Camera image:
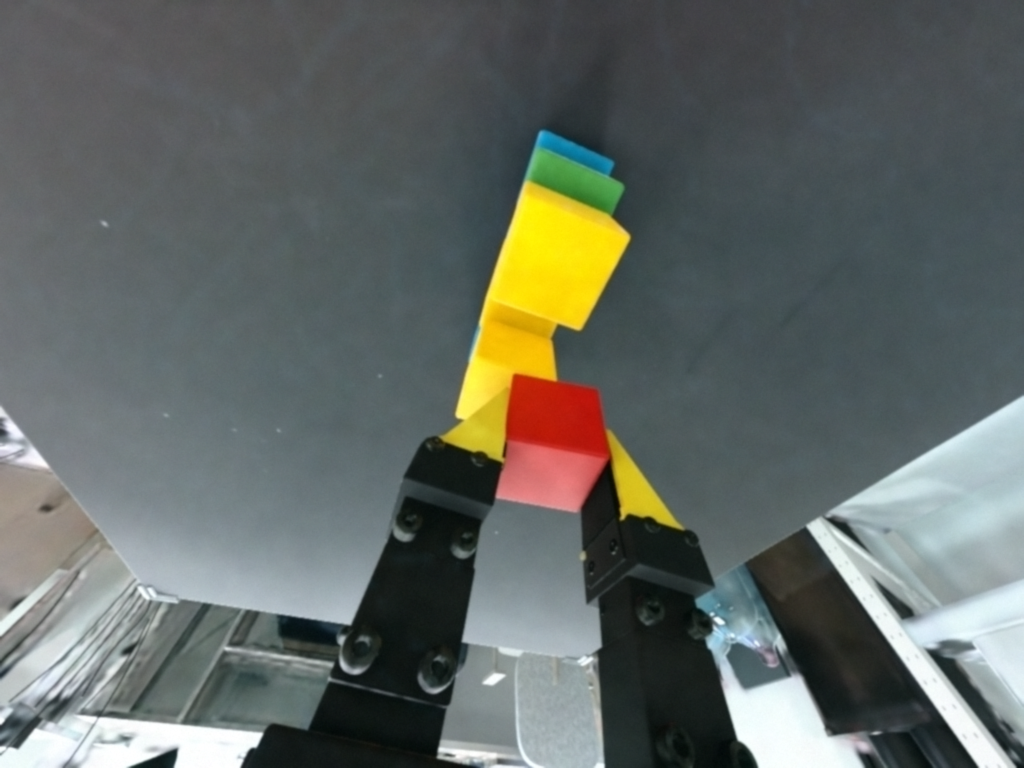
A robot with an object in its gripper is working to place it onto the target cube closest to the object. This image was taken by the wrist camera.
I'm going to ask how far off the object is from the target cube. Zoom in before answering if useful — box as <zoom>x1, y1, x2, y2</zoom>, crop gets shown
<zoom>400, 190, 700, 490</zoom>
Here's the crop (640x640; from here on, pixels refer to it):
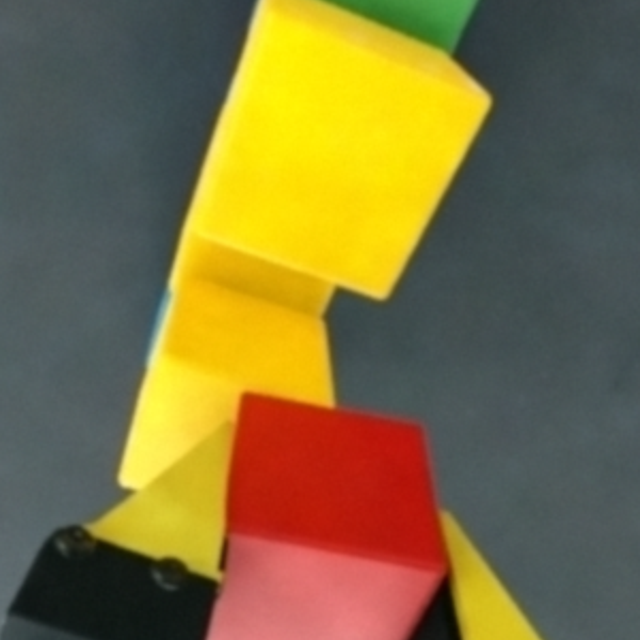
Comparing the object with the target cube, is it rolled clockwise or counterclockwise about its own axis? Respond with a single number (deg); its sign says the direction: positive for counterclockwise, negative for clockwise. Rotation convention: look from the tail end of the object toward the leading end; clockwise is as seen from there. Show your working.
Across its leading end, its midline runs from (226, 454) to (396, 487)
Matched to the target cube, that would run from (229, 444) to (390, 496)
So it's rolled about 9° counterclockwise
So: +9
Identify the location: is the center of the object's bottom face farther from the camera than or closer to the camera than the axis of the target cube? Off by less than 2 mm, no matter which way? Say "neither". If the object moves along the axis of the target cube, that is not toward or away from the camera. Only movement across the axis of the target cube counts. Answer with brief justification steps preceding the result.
Leading end at (311, 471), target cube at (221, 449)
Gap along the axis ≈ 1.7 mm
Pushed straight on, it lands at (311, 464)
Its miss has a component of 14.8 px farther from the camera
Scale that way ≈ 4.4 px/mm
Offset = 14.8 / 4.4 = 3.4 mm
So: farther
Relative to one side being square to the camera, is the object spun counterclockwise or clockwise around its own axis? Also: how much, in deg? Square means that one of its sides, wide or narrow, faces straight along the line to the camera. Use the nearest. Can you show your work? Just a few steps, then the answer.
Across its leading end, its midline runs from (226, 454) to (396, 487)
Square to the camera, that would run from (225, 468) to (399, 473)
So it's rolled about 13° clockwise
So: 13 deg clockwise
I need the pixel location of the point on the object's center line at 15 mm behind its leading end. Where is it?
(310, 536)
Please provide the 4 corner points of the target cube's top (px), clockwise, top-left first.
(160, 353), (338, 408), (272, 529), (116, 486)
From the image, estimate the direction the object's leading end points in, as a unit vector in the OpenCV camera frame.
[0.09, -0.62, 0.78]
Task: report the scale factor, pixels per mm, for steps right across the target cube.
5.8
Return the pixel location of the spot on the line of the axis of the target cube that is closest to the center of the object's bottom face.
(221, 455)
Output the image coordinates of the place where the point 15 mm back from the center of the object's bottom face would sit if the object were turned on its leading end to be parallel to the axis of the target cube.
(316, 535)
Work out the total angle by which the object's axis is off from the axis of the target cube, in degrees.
4
